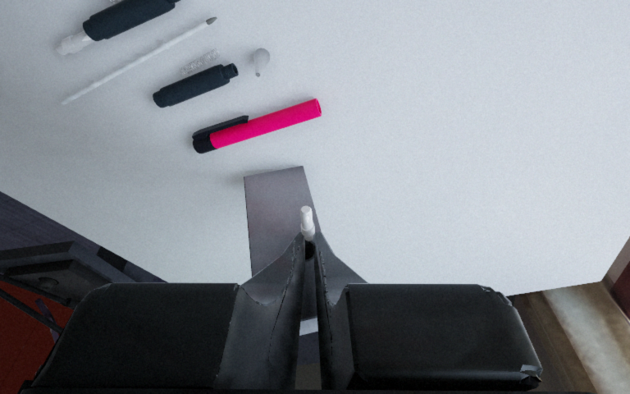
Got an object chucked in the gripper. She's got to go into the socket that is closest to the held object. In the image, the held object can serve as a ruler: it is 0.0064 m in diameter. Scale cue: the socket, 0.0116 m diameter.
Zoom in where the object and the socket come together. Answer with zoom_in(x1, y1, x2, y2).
zoom_in(250, 180, 350, 280)
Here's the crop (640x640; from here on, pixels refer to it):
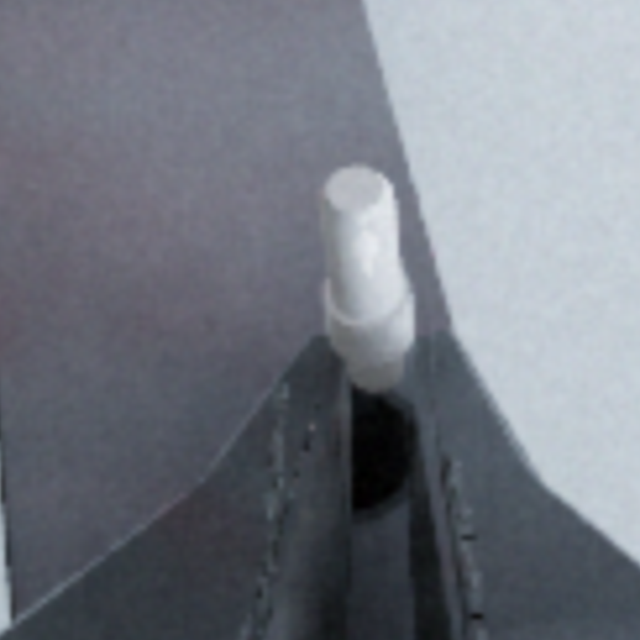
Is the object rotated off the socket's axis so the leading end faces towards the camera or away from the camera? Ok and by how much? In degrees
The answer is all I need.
0°
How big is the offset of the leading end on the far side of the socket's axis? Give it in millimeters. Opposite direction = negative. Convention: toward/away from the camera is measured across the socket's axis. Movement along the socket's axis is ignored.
-2.7
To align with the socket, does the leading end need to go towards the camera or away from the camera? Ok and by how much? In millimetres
away, 2.7 mm
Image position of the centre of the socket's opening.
(346, 450)
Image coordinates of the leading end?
(375, 367)
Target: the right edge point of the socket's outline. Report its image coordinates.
(416, 440)
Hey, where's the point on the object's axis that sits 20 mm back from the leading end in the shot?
(356, 206)
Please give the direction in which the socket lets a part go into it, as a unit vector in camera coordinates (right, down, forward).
[0.05, 0.66, 0.75]
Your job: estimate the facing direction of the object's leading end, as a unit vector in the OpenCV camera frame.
[0.05, 0.65, 0.76]
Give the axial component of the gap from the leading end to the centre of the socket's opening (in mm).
15.7 mm
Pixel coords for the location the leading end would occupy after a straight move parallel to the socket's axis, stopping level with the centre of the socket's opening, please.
(388, 473)
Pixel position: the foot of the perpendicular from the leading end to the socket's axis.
(330, 344)
